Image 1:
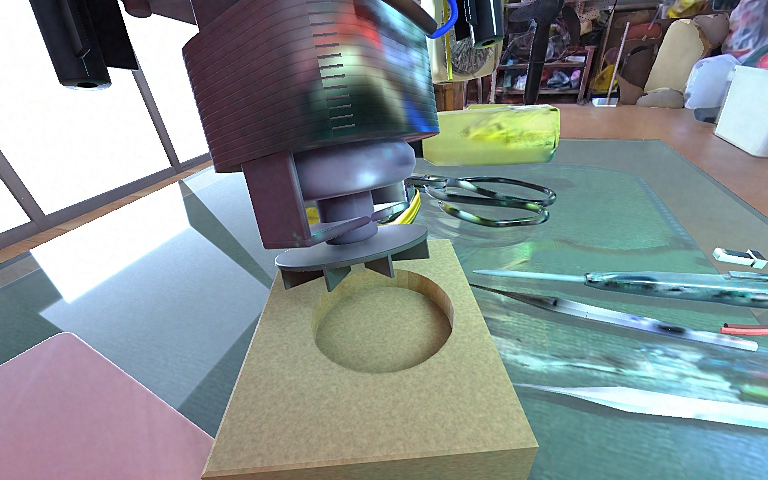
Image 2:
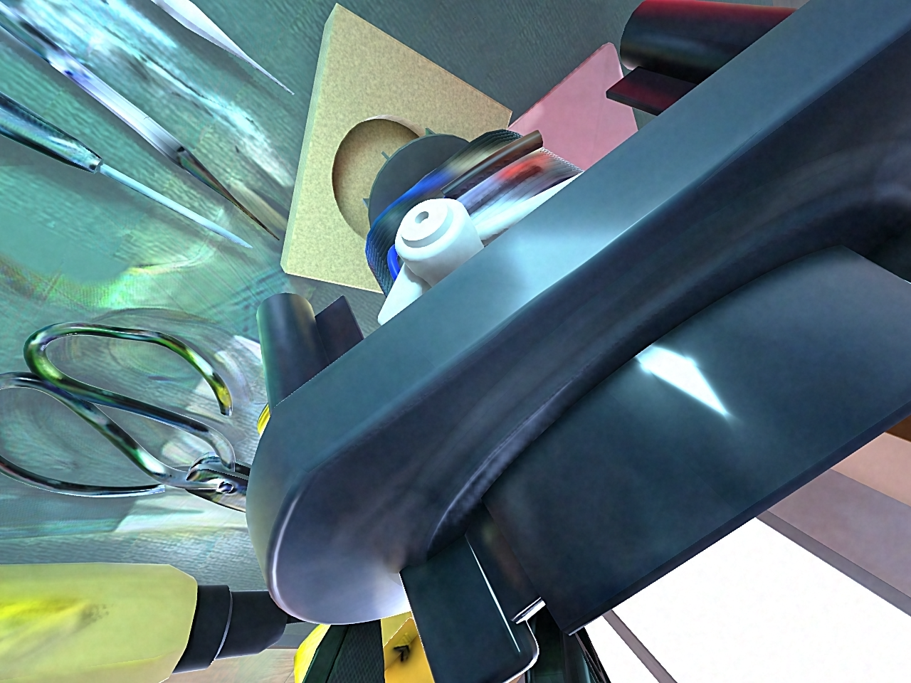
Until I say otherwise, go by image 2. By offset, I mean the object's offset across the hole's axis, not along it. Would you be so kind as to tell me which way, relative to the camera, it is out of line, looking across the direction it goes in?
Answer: Away from the camera

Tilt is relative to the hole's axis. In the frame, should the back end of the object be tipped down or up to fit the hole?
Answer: up

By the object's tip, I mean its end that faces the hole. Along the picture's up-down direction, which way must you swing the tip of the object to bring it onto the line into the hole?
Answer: Downward

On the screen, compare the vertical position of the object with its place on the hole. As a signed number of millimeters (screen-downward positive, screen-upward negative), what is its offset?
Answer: +6.5 mm

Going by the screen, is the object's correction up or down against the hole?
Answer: The correction is up on the screen.

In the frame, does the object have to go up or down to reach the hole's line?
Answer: It has to go up in the frame.
